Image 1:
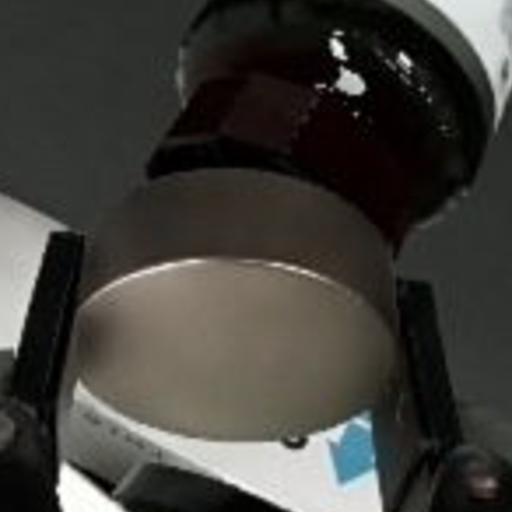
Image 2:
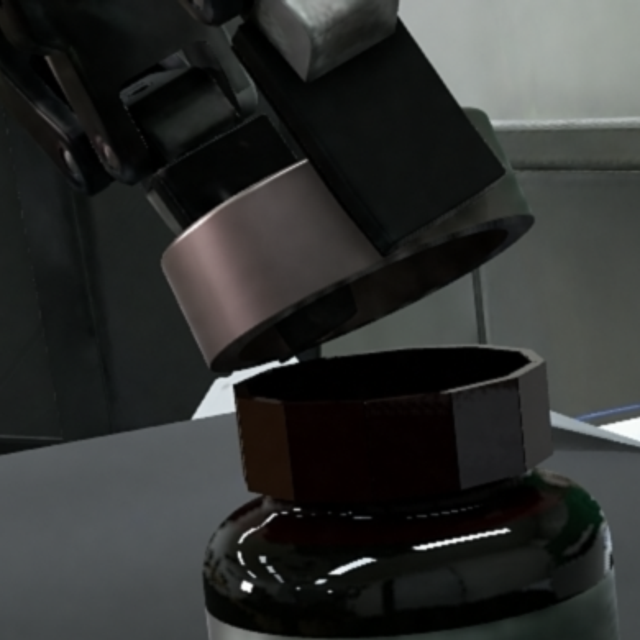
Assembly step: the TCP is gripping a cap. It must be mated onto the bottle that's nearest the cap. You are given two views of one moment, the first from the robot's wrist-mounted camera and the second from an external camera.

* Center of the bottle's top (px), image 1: (262, 227)
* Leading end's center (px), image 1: (236, 278)
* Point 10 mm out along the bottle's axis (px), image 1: (237, 270)
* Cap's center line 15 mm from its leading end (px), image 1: (231, 351)
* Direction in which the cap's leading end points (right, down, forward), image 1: [-0.01, -0.75, 0.66]
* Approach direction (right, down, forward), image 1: [0.40, -0.76, 0.51]
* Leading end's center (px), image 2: (373, 296)
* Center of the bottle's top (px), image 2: (387, 372)
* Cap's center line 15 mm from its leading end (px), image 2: (332, 207)
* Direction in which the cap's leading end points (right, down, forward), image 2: [0.42, 0.90, -0.06]
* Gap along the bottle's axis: 11.9 mm
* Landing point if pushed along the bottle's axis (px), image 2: (381, 372)
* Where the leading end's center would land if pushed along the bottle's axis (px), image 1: (265, 225)
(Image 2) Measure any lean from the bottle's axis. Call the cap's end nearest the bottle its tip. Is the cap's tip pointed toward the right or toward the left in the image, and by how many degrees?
Toward the right, 19°
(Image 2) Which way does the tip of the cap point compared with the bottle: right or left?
Right
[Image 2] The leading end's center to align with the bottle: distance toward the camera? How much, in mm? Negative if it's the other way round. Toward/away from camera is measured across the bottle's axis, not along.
0.1
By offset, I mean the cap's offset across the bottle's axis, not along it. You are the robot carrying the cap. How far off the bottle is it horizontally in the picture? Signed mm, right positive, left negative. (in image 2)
-1.0 mm
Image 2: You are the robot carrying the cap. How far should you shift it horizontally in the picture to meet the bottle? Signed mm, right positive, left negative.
+1.0 mm
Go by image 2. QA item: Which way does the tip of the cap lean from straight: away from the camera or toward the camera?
The tip leans 16° toward the camera.
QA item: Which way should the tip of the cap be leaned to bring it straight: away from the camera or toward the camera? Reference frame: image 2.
The tip should be leaned 16° away from the camera.
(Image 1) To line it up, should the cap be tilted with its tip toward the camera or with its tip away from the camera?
Tilt it 15° with its tip toward the camera.
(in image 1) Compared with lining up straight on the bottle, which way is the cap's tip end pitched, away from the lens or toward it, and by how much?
Away from the lens, 15°
